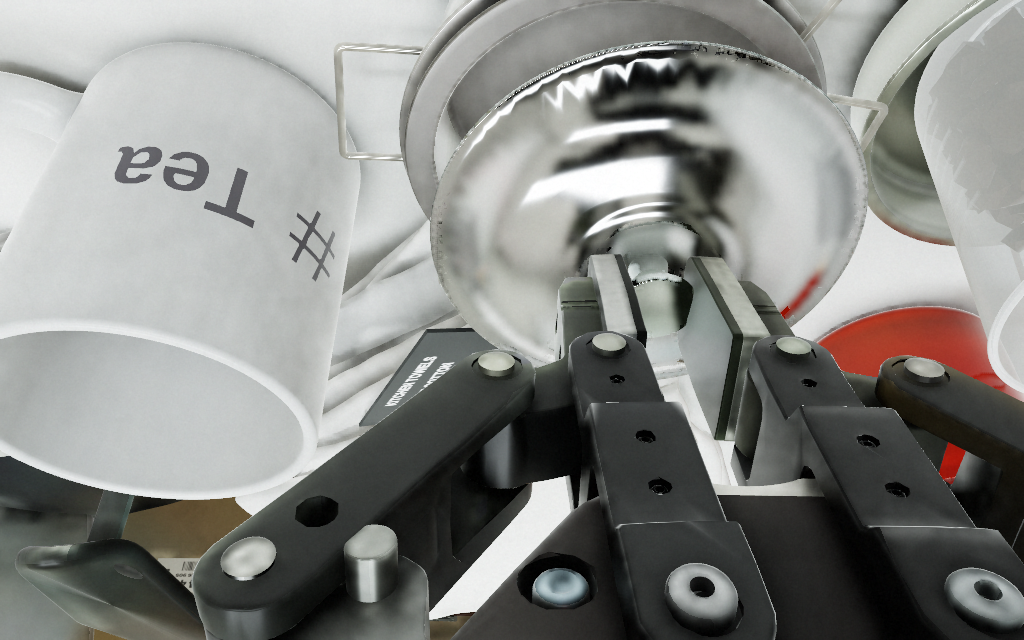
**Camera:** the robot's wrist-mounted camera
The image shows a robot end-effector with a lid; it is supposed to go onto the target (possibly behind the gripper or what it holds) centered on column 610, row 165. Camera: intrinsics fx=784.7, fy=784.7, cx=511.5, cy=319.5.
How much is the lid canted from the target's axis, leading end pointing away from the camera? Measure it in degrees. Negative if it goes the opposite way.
7
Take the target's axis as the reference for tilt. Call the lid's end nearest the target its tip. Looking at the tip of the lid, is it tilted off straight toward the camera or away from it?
Away
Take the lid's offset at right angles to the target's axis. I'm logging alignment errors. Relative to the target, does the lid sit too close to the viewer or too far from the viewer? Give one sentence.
It sits too far from the viewer.
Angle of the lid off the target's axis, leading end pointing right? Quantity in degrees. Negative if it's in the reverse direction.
-1
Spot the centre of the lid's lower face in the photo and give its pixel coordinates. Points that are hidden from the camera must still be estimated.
(643, 243)
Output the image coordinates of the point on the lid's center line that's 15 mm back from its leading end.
(651, 288)
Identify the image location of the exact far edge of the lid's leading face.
(659, 377)
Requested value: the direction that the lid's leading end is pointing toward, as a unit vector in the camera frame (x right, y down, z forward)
[0.00, -0.72, 0.70]
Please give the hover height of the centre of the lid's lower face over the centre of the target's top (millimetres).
21.9 mm
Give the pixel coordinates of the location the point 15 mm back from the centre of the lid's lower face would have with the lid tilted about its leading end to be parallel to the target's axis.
(650, 294)
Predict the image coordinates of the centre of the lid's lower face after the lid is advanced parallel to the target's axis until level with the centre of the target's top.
(634, 176)
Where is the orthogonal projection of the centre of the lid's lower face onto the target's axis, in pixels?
(618, 231)
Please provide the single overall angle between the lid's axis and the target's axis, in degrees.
7 degrees
